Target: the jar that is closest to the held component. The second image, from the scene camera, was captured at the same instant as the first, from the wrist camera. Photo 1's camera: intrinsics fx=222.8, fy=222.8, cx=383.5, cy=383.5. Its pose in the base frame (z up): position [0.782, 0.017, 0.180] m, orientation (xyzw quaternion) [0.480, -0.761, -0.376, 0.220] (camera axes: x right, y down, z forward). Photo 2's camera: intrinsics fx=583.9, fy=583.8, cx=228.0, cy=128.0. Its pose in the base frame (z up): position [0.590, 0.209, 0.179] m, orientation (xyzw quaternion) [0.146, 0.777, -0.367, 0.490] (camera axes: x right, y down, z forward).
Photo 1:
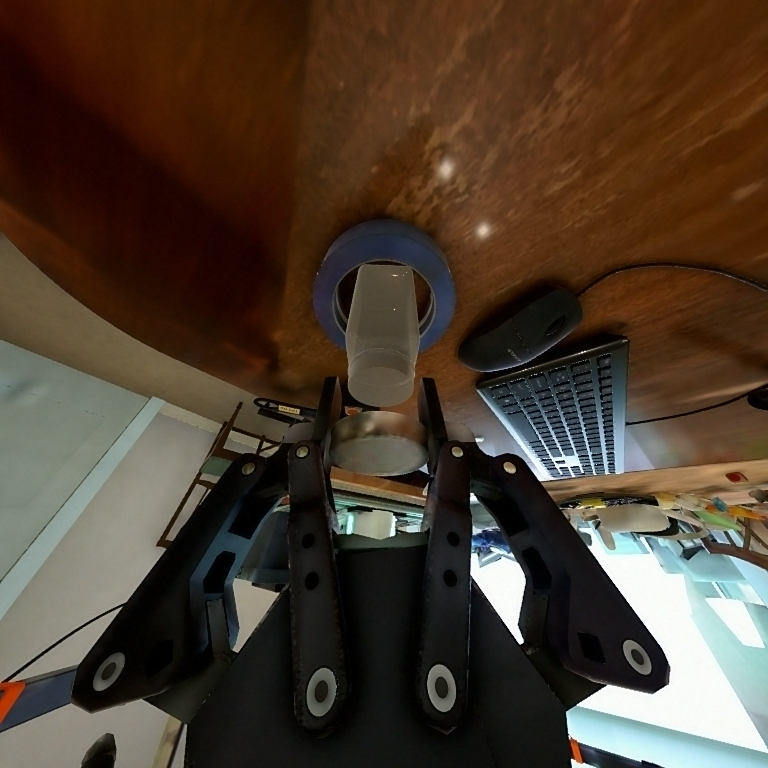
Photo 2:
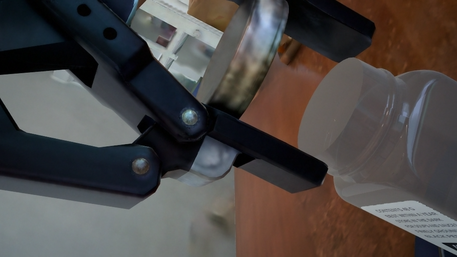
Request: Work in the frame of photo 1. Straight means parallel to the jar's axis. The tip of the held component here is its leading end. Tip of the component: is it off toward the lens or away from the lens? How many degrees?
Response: Away from the lens, 3°
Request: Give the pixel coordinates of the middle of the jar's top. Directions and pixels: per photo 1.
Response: x=380, y=389
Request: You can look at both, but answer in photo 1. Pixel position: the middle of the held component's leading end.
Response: x=379, y=437
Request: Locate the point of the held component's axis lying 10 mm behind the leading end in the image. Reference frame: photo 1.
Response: x=378, y=458
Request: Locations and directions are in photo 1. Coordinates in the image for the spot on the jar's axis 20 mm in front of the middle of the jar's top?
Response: x=379, y=421
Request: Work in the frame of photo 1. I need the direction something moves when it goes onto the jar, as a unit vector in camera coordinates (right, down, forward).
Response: [0.02, -0.78, 0.62]
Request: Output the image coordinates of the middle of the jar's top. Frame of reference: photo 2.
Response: x=328, y=107
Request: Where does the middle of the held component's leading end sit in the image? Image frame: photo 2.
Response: x=253, y=66
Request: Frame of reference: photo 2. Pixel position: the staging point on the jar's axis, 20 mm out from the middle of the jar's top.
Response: x=276, y=79
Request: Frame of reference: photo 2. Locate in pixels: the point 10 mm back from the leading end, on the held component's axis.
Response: x=225, y=52
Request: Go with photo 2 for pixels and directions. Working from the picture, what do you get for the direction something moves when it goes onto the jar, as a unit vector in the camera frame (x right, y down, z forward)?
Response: [0.87, 0.43, 0.25]
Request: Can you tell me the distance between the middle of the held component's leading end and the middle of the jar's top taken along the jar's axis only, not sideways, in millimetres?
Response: 28.4 mm
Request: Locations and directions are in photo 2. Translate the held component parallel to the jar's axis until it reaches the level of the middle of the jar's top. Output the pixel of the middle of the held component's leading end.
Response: x=327, y=105
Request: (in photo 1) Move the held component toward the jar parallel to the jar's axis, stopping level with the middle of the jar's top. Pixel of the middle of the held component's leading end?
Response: x=381, y=389
